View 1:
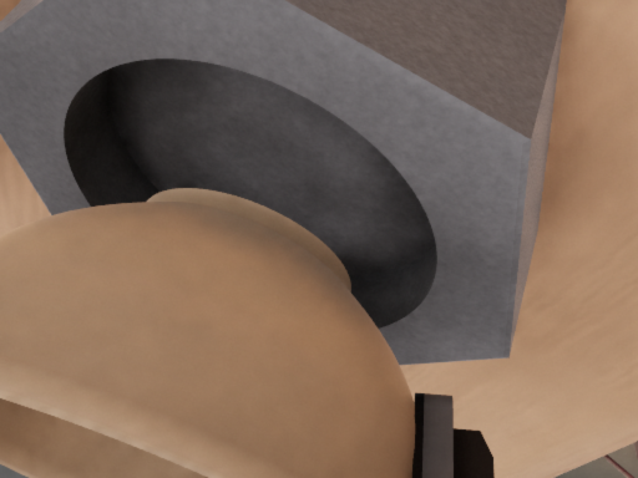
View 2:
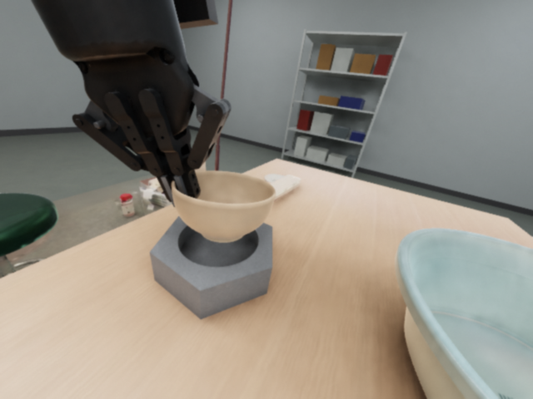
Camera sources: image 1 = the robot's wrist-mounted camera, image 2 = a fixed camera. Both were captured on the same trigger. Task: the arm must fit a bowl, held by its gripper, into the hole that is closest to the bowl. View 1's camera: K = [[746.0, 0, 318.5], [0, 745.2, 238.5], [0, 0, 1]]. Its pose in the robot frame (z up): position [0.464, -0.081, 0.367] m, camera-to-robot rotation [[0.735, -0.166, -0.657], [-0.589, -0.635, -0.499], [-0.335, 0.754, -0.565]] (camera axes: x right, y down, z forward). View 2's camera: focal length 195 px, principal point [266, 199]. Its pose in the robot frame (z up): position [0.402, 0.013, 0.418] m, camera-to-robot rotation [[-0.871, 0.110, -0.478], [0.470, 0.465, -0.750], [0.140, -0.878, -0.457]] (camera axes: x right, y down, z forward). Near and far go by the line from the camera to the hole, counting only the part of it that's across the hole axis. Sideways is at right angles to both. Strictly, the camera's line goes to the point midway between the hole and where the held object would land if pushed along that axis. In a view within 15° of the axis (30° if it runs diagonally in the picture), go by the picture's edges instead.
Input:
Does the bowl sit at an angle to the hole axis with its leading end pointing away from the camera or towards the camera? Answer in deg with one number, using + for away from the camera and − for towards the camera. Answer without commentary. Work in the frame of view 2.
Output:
-6
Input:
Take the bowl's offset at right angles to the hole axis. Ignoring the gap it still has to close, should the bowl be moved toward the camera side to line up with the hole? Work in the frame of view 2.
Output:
Yes
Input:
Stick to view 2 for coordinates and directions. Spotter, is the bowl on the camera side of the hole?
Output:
No
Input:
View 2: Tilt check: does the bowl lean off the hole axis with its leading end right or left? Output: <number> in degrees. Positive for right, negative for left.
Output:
-1
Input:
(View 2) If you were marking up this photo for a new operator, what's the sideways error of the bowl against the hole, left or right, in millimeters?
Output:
Right, 3 mm
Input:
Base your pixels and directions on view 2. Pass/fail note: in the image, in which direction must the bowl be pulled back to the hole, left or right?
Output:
Left
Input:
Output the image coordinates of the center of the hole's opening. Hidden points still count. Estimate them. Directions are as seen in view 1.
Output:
[243, 220]
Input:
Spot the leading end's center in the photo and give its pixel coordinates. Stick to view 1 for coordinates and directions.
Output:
[245, 257]
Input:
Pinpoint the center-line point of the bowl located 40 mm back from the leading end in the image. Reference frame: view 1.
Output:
[167, 430]
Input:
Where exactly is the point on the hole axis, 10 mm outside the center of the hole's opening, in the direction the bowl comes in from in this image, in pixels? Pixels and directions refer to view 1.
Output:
[224, 257]
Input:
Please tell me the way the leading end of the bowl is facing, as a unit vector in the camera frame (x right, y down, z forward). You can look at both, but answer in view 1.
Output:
[0.32, -0.82, 0.48]
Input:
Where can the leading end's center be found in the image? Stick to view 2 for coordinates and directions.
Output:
[223, 229]
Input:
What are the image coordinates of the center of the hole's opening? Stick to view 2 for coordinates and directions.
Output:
[220, 237]
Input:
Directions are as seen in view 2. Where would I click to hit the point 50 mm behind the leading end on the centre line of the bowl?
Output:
[226, 186]
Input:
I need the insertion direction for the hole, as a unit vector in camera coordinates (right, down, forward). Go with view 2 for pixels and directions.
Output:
[-0.14, 0.88, 0.46]
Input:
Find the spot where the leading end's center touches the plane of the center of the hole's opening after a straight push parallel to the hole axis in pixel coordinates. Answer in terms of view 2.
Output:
[223, 231]
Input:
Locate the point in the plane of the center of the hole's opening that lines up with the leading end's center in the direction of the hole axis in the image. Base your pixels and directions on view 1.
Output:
[249, 248]
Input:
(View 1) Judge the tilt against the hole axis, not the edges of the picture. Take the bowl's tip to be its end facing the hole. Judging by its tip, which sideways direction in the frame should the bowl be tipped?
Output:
Right
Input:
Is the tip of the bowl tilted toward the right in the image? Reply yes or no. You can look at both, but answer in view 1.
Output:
no
